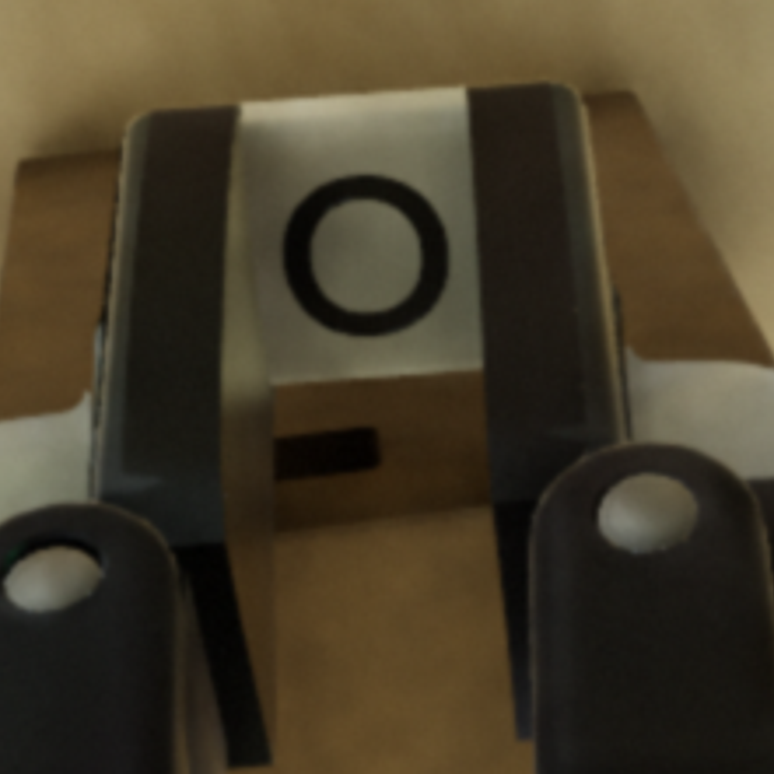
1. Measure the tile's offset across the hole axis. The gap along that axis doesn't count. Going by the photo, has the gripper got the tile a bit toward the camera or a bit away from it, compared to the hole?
A bit toward the camera, 2.1 mm.
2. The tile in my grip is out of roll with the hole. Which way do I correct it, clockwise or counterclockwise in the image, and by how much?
Counterclockwise, by 6°.
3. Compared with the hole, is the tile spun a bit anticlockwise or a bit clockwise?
clockwise
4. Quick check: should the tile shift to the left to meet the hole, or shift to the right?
It should shift to the left.
